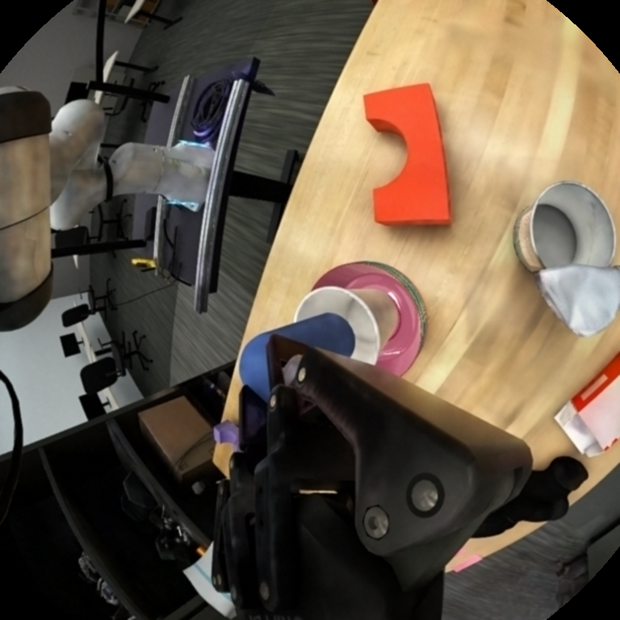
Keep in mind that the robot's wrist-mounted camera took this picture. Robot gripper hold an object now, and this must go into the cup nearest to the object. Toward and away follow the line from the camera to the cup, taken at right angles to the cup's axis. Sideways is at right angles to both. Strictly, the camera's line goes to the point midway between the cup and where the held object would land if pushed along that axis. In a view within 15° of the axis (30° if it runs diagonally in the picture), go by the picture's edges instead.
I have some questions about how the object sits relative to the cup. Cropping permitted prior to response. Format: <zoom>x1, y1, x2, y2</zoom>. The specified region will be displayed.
<zoom>260, 230, 450, 420</zoom>
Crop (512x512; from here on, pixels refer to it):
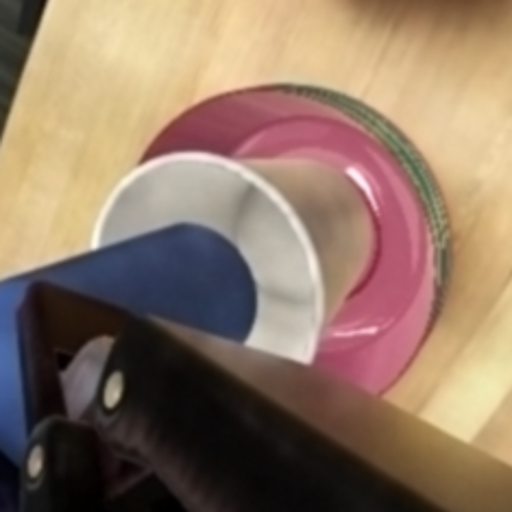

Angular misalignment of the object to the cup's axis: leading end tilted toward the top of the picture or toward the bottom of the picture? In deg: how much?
0°

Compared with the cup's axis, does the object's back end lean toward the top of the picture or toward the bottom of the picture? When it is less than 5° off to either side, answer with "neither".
neither

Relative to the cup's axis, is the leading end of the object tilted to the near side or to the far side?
far side

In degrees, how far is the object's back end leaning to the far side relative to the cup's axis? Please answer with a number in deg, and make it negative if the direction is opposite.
-8

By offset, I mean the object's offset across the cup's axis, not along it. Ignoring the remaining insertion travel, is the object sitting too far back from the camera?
No.

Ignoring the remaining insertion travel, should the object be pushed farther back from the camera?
Yes.
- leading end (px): [188, 295]
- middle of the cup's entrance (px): [195, 293]
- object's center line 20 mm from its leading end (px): [157, 312]
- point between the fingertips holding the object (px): [32, 374]
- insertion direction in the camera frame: [0.55, -0.18, 0.81]
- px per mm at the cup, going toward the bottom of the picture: 3.5
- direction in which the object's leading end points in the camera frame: [0.45, -0.11, 0.88]
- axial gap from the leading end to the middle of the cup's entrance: 11.8 mm
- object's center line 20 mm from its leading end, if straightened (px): [149, 317]
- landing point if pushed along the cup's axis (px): [209, 284]
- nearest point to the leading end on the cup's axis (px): [174, 305]
